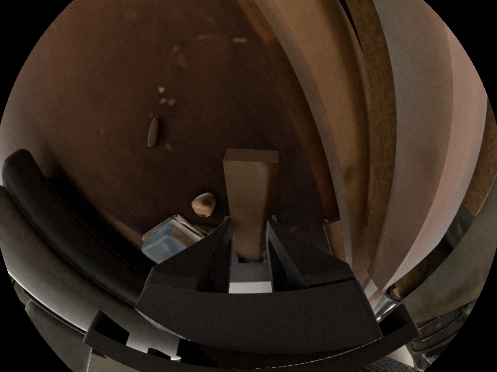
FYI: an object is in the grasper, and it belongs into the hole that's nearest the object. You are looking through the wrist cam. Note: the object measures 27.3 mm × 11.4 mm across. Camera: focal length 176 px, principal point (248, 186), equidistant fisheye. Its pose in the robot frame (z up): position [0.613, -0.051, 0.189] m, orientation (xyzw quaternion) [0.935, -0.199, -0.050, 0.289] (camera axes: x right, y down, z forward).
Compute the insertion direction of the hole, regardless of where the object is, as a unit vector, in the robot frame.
[-0.41, -0.91, 0.00]
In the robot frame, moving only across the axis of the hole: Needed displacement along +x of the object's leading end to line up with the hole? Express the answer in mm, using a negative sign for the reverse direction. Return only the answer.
0.3
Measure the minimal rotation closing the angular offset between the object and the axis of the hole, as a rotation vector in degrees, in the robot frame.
[-8, 4, -1]
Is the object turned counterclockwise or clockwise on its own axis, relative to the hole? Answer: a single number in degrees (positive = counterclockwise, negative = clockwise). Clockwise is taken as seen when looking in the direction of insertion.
-8
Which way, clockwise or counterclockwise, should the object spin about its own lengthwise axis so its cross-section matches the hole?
Counterclockwise
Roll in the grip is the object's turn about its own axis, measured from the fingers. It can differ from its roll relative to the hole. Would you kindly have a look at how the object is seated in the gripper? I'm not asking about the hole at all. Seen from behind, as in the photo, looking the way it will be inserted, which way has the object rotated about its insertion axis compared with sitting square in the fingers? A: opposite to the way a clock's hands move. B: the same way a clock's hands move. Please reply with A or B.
B
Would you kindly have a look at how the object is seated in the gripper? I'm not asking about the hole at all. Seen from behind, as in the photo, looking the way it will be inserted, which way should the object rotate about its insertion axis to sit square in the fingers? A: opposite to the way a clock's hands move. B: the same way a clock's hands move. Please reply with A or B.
A
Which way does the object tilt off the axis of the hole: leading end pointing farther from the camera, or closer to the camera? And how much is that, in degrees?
Farther, 9°
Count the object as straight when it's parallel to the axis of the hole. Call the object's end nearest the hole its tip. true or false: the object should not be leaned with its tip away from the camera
true
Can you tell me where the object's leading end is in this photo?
(251, 253)
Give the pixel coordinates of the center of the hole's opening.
(251, 257)
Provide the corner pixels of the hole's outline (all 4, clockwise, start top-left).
(237, 253), (264, 252), (265, 262), (237, 263)
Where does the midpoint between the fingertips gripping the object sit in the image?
(249, 224)
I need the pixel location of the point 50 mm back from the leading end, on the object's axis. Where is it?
(251, 225)
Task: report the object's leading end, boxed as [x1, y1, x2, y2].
[236, 247, 265, 259]
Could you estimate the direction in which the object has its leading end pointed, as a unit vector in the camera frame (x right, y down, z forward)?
[0.01, 0.73, 0.68]
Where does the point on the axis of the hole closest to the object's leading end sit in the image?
(251, 253)
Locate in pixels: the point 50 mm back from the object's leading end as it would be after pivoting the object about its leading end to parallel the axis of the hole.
(252, 218)
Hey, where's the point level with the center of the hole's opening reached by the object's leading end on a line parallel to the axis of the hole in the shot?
(251, 258)
